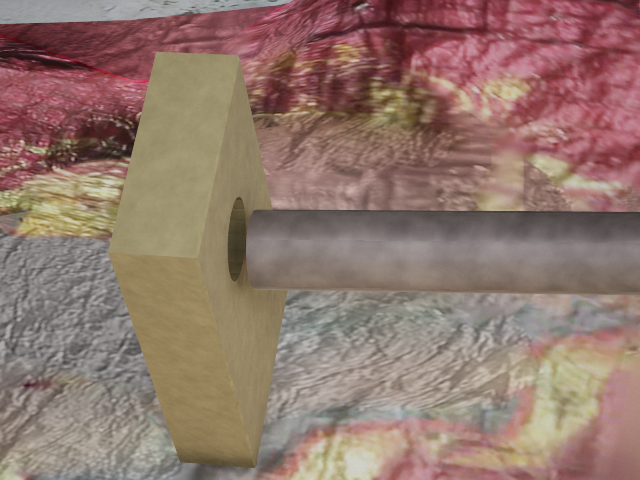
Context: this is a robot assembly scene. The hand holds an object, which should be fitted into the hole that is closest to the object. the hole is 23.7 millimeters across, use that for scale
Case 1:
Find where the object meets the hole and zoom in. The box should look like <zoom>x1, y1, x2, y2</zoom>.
<zoom>150, 60, 490, 400</zoom>
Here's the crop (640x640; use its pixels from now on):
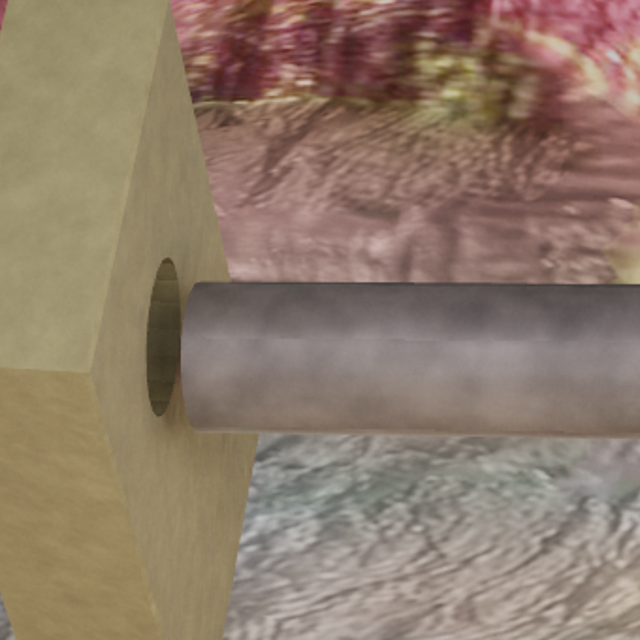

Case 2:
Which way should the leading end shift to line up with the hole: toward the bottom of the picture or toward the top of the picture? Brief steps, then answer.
Leading end at (199, 356), hole at (163, 337)
Gap along the axis ≈ 5.2 mm
Pushed straight in, it lands at (164, 354)
Its miss has a component of 17.6 px toward the bottom of the picture
Scale that way ≈ 6.78 px/mm
Offset = 17.6 / 6.78 = 2.6 mm
So: Up

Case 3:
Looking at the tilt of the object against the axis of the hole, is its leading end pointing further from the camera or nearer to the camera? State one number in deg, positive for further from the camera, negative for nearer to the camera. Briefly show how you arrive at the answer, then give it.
If it were straight, the object would be seen about 79° from end-on
It's seen about 76° from end-on
Its back end leans 79 - 76 = 3° nearer to the camera, so its leading end points further from the camera
So: 3

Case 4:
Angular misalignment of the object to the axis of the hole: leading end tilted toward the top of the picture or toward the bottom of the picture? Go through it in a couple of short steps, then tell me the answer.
Leading end at (199, 356)
50 mm back along its center line: (534, 360)
If it were straight, that would be at (535, 376)
The difference has a component of 16.0 px toward the top of the picture
At about 6.89 px/mm, that's 16.0 / 6.89 = 2.3 mm
Its back end leans asin(2.3 / 50) = 3° that way, so its leading end points toward the bottom of the picture
So: Down
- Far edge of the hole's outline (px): (179, 338)
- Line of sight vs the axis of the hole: 78 degrees
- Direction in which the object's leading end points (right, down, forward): [-0.98, -0.01, 0.21]
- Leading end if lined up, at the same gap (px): (197, 339)
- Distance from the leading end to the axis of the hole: 3.1 mm
